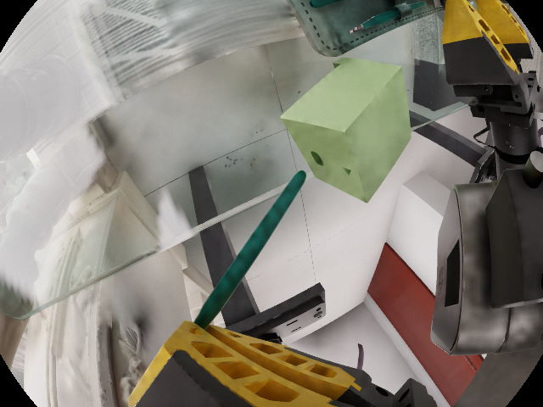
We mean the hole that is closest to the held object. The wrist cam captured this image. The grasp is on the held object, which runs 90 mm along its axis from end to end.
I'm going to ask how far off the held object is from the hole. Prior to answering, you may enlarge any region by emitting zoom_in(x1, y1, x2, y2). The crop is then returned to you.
zoom_in(240, 100, 360, 220)
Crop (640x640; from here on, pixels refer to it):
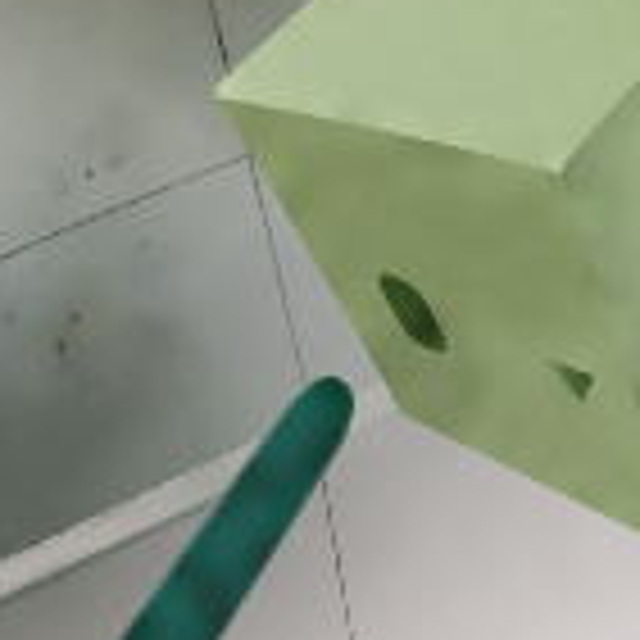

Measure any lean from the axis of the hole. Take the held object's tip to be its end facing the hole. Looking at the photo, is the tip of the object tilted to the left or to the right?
To the left.

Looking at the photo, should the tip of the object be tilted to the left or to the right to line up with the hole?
To the right.

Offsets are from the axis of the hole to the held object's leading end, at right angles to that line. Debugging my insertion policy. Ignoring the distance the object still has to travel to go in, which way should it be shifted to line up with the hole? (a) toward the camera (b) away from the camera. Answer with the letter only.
a

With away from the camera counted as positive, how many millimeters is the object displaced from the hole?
2 mm
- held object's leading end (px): (340, 385)
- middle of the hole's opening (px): (413, 314)
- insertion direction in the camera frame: [0.67, -0.74, 0.10]
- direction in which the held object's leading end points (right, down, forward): [0.55, -0.83, 0.09]
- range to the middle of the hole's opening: 8.2 cm
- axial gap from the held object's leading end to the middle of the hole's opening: 7 mm
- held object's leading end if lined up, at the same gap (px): (350, 383)
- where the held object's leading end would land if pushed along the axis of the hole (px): (402, 316)
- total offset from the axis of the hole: 2 mm
